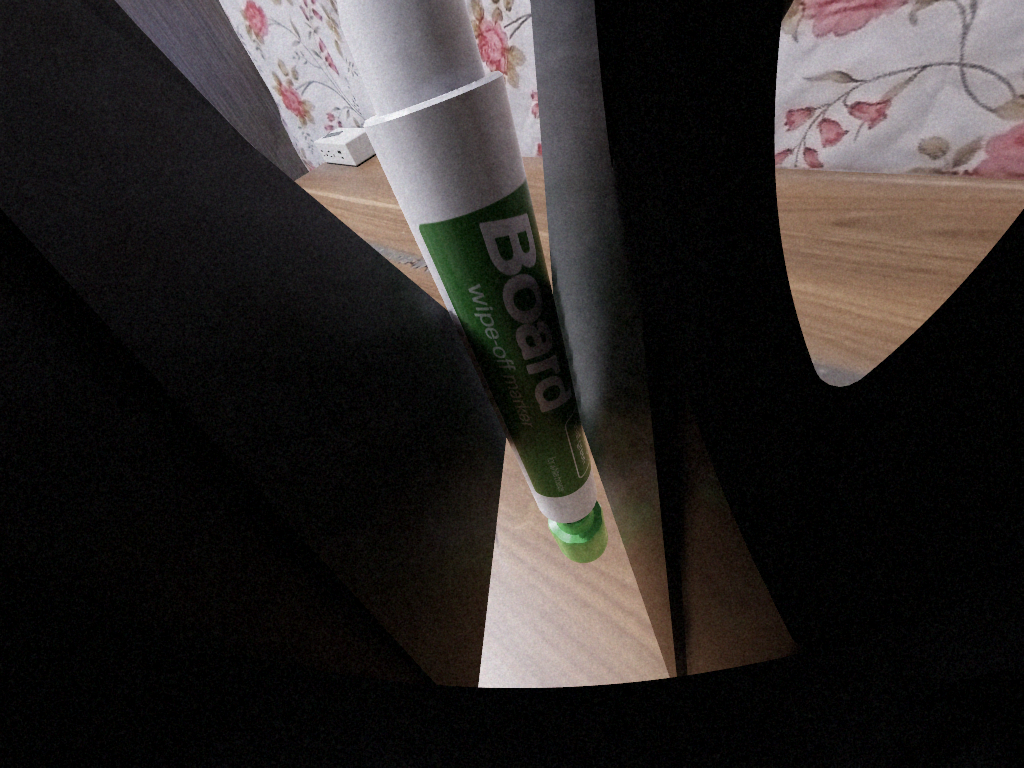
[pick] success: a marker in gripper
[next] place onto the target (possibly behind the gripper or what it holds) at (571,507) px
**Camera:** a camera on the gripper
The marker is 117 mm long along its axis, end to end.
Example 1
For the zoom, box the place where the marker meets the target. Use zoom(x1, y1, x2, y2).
zoom(470, 400, 640, 570)
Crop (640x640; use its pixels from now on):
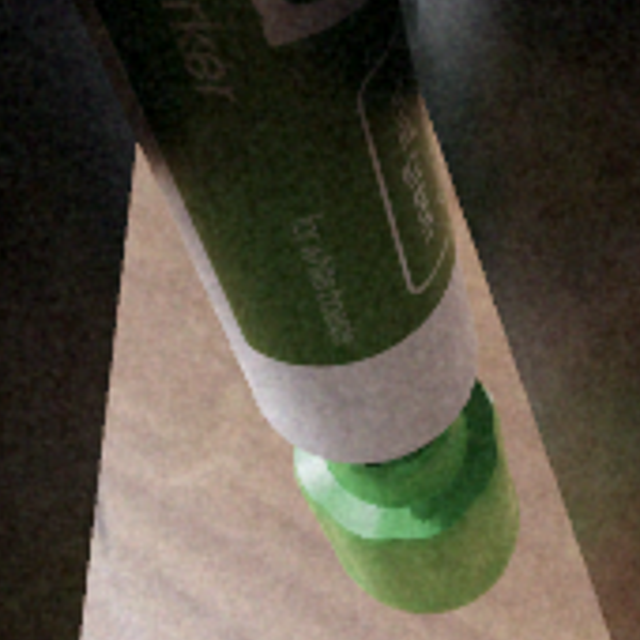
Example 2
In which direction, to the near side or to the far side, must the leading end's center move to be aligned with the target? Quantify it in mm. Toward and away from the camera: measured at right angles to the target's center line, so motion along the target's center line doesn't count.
2.1 mm to the near side
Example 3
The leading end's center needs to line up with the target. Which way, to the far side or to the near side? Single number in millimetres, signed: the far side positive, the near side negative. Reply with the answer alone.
-2.1
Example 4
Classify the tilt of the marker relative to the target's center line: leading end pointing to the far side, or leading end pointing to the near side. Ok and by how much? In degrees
8.3° to the near side
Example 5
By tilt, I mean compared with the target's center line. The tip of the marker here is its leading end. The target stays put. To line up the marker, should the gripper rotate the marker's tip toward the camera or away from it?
Rotate the tip 8.3° away from the camera.
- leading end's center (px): (363, 357)
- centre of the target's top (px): (382, 405)
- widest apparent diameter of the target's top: 141 px
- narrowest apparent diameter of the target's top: 136 px
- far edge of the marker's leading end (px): (329, 266)
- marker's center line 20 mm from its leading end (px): (310, 200)
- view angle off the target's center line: 21.0°
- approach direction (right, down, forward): [0.25, 0.61, 0.75]
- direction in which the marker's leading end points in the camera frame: [0.27, 0.71, 0.65]
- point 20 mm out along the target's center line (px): (342, 296)
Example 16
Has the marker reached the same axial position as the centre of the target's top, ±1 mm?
no
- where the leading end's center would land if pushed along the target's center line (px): (371, 380)
